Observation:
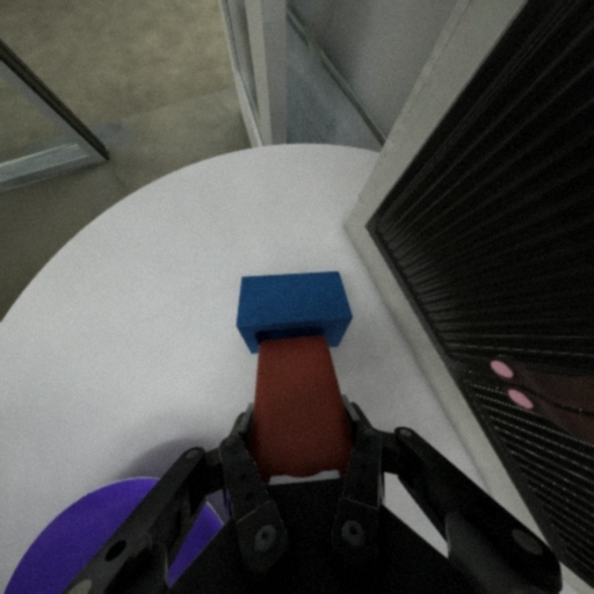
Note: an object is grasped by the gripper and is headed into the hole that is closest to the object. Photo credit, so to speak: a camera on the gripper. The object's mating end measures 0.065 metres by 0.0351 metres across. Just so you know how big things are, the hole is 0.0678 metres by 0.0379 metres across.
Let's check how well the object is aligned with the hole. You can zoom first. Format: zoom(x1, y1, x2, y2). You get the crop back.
zoom(180, 250, 420, 490)
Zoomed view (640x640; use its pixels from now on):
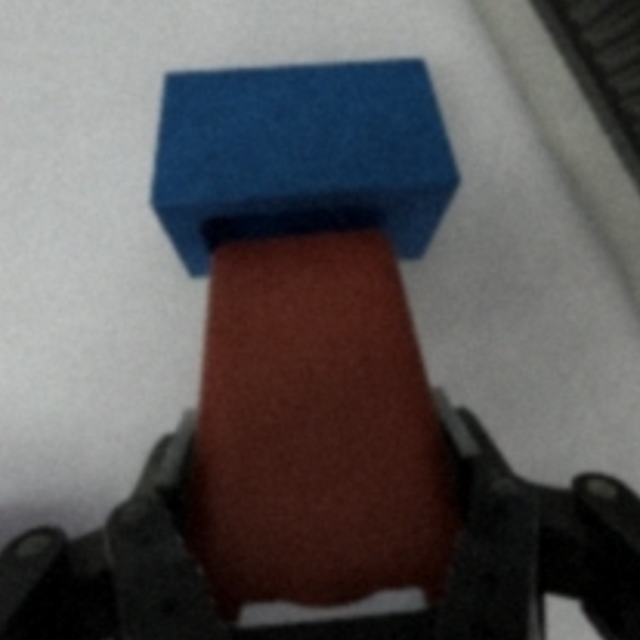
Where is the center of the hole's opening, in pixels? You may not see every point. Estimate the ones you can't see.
(295, 233)
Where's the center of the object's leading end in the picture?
(302, 255)
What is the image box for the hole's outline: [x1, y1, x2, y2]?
[194, 203, 391, 259]
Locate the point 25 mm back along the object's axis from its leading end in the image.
(307, 317)
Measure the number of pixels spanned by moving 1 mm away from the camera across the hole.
1.1
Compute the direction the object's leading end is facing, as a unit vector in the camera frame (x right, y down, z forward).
[-0.08, -0.64, 0.76]
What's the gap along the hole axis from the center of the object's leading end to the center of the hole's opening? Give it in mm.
6.9 mm
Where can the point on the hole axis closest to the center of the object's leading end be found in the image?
(296, 251)
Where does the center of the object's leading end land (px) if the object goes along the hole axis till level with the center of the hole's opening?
(301, 238)
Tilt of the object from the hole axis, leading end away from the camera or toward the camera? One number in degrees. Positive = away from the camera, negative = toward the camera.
+13.7
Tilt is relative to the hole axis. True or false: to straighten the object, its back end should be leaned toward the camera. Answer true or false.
false
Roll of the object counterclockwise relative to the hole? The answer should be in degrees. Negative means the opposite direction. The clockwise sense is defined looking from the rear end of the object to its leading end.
+1.5
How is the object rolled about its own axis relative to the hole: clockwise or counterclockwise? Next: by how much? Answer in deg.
1.5° counterclockwise
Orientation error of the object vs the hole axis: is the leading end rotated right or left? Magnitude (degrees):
0.0°
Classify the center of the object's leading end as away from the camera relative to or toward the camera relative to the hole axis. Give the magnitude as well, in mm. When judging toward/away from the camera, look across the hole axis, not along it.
Unclear from this view: probably between 0.0 mm and 12.0 mm away. I'd look again from closer, or from another side.
